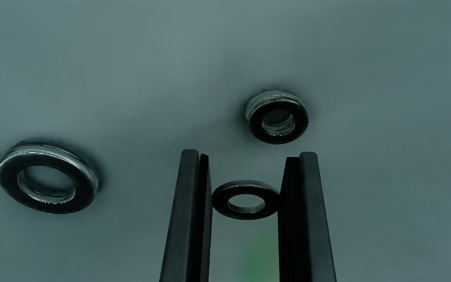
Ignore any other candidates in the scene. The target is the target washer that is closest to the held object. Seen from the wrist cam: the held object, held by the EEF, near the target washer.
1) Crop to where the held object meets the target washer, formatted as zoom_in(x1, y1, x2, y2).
zoom_in(130, 40, 360, 270)
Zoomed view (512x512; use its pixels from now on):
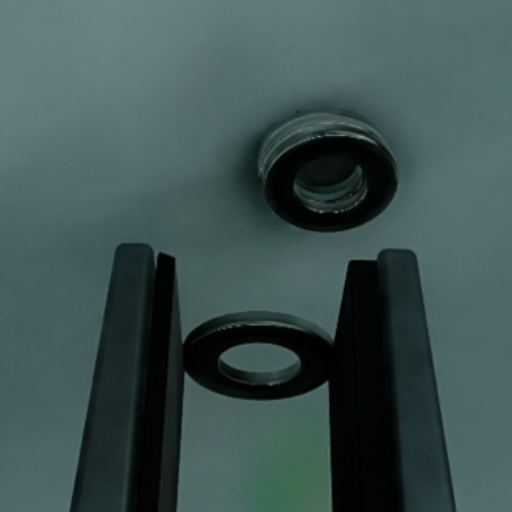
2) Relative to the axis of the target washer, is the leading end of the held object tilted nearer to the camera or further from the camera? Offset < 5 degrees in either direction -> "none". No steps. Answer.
nearer
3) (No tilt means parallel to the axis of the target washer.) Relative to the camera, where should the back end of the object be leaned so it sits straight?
Toward the camera
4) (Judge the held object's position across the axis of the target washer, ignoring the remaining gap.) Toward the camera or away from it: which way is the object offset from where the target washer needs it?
Away
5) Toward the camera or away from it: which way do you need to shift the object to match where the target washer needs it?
Toward
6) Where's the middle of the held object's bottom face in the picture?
[259, 351]
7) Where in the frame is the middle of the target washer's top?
[330, 185]
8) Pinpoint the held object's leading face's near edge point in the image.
[254, 309]
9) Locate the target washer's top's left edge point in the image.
[262, 188]
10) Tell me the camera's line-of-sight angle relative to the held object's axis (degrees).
60 degrees
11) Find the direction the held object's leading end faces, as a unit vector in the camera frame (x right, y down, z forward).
[0.04, -0.79, 0.61]
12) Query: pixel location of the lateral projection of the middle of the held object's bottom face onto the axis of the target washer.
[342, 331]
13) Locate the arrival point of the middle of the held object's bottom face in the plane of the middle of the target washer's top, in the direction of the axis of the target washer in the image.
[258, 205]
